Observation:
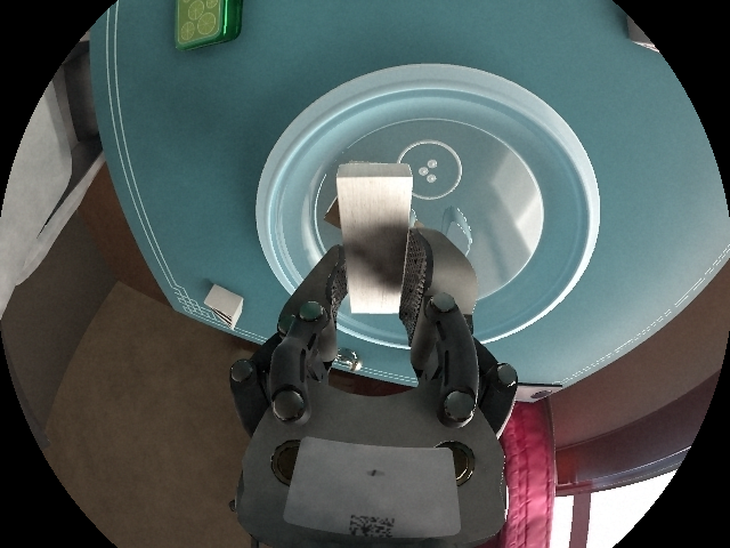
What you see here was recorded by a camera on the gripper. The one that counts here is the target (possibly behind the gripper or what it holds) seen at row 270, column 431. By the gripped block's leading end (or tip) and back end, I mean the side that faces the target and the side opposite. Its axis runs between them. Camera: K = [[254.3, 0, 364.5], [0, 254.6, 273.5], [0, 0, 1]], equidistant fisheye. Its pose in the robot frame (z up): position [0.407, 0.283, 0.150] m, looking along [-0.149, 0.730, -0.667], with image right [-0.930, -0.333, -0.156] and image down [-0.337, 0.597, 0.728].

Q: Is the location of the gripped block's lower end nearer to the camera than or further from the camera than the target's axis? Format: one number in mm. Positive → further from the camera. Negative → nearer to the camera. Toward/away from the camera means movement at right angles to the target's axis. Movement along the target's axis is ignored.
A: -27.9
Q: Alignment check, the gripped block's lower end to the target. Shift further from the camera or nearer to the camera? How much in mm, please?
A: Further, 27.9 mm
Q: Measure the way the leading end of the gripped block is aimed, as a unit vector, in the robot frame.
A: [0.12, 0.05, -0.99]
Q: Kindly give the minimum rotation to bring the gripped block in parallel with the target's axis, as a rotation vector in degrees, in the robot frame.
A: [-3, 7, 0]
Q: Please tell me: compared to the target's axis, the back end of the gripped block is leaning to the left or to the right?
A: Right
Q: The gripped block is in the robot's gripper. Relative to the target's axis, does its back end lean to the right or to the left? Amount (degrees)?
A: Right, 7 deg
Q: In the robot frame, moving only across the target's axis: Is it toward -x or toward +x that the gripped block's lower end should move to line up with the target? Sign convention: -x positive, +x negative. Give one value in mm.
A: +41.8
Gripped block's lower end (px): (374, 242)
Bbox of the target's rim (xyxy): [268, 90, 588, 347]
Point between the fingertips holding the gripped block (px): (374, 249)
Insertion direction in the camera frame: [0.16, -0.73, 0.67]
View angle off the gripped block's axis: 40 deg
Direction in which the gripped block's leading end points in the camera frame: [0.03, -0.73, 0.68]
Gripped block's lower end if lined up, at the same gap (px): (431, 282)
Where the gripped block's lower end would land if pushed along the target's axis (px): (377, 231)
